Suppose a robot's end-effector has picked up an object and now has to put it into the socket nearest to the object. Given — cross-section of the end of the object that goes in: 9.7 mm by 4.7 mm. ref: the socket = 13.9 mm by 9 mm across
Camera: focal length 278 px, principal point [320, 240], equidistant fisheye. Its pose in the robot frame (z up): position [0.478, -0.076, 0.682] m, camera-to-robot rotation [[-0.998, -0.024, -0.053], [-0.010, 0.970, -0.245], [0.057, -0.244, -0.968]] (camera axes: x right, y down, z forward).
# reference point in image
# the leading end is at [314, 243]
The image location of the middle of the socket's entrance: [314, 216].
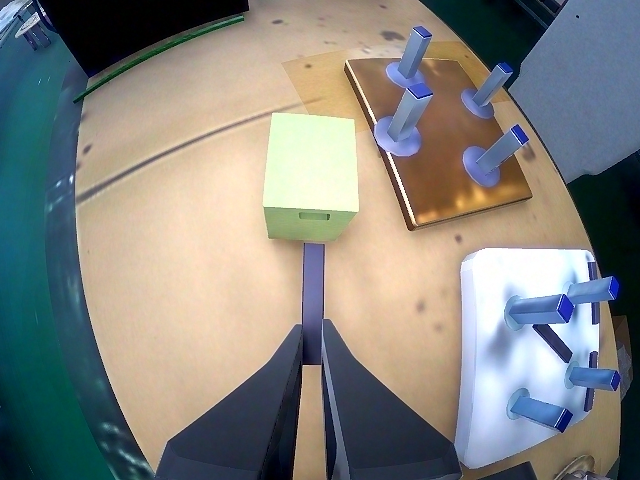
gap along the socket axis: 0.010 m
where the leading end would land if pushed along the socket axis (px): [314, 220]
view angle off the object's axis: 76°
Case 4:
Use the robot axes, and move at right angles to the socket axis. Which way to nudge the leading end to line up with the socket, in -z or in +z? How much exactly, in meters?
0.005 m +z
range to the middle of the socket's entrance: 11.9 cm
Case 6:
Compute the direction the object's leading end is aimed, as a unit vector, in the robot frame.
[-0.01, -1.00, -0.01]
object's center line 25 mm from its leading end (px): [313, 301]
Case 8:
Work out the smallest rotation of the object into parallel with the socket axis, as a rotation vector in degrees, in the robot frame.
[0, 0, 1]
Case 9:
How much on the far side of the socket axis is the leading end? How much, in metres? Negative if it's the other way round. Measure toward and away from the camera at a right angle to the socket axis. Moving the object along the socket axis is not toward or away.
0.005
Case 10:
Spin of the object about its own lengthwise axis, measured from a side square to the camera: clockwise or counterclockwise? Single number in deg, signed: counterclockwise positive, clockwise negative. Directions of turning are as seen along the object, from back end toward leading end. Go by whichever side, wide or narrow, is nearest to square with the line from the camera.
-6
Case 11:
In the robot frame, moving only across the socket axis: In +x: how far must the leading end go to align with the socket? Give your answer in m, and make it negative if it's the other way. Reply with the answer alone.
0.000
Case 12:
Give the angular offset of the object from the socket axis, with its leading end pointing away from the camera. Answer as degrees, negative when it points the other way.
0
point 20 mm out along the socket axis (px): [313, 262]
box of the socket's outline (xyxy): [298, 212, 329, 220]
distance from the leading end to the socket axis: 0.005 m
